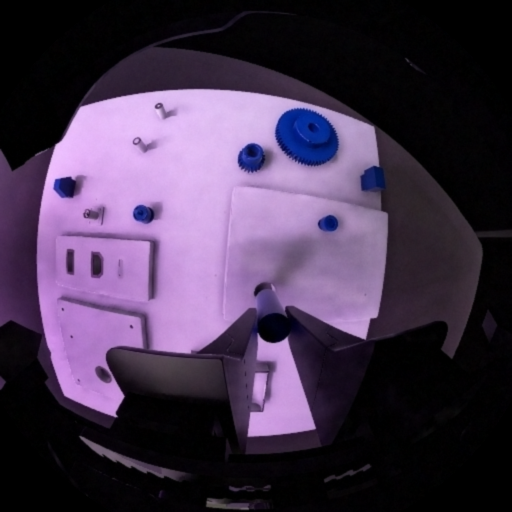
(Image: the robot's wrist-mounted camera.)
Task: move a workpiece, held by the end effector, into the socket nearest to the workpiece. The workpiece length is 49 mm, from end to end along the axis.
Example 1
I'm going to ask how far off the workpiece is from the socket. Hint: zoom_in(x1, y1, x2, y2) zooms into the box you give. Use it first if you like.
zoom_in(220, 240, 320, 340)
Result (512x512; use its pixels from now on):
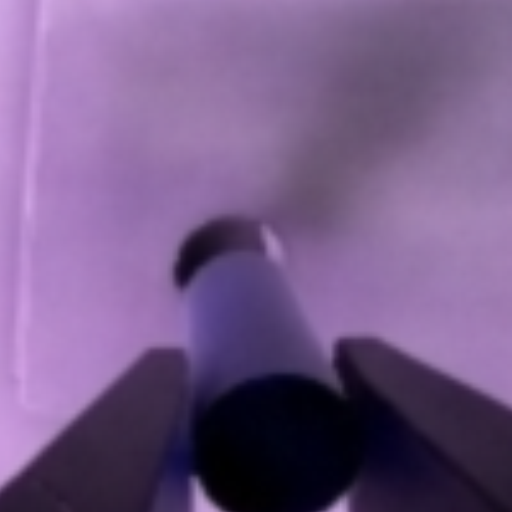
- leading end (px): [241, 306]
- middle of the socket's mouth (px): [230, 270]
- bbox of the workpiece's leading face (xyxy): [183, 250, 298, 360]
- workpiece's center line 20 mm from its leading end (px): [252, 352]
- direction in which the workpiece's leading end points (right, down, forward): [-0.01, -0.06, 1.00]
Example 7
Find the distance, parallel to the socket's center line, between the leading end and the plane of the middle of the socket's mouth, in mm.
Can't tell exactly from this far: about 9 to 26 mm. A closer look would help.
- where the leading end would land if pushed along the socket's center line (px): [221, 278]
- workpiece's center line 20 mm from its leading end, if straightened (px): [271, 349]
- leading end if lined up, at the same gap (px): [251, 298]
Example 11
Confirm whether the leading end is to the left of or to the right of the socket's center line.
left
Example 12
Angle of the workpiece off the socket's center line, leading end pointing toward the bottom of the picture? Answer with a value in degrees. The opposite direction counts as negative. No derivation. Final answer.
-1
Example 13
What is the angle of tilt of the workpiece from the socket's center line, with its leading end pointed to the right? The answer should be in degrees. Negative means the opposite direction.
6
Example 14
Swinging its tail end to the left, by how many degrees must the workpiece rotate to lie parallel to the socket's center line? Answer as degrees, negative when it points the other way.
-6
